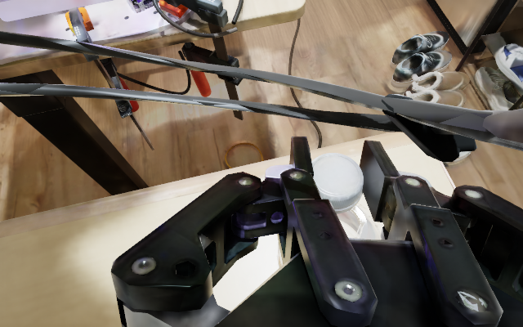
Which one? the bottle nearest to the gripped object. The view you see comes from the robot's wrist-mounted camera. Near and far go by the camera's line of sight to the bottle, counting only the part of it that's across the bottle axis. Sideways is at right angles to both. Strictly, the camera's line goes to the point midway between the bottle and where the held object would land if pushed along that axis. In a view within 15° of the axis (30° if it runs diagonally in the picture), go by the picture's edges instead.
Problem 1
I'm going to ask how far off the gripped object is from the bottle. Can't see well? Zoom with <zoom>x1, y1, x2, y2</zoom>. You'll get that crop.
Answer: <zoom>260, 140, 410, 290</zoom>
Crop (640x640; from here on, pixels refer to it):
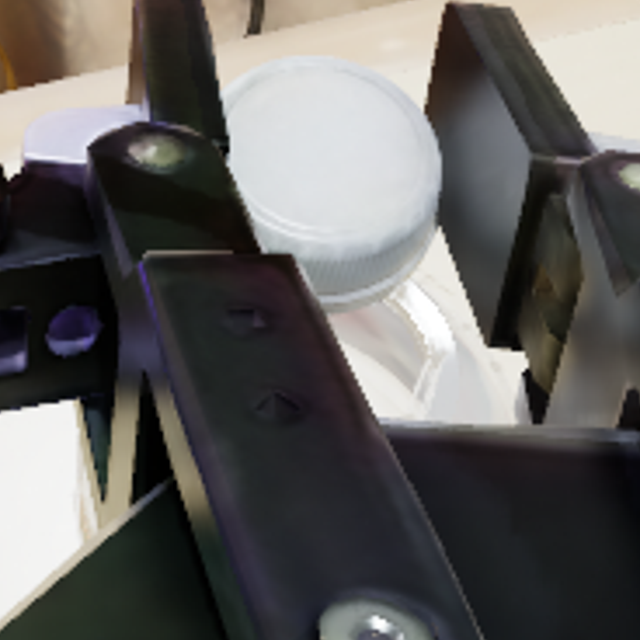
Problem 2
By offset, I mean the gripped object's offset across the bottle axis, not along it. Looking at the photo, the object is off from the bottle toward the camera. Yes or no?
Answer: No
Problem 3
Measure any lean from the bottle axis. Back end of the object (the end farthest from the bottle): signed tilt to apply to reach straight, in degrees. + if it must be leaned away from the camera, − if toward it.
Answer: -8°
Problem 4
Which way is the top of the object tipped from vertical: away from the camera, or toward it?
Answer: away
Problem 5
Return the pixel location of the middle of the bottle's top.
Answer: (338, 343)
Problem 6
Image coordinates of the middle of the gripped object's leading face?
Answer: (302, 200)
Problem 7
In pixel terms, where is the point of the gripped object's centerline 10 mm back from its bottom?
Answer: (318, 154)
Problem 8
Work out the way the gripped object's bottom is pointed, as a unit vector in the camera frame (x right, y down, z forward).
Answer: [-0.01, 0.56, 0.83]
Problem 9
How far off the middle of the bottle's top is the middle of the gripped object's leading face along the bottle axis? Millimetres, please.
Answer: 13.4 mm
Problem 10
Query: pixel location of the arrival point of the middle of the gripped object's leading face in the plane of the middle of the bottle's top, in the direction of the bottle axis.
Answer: (290, 244)
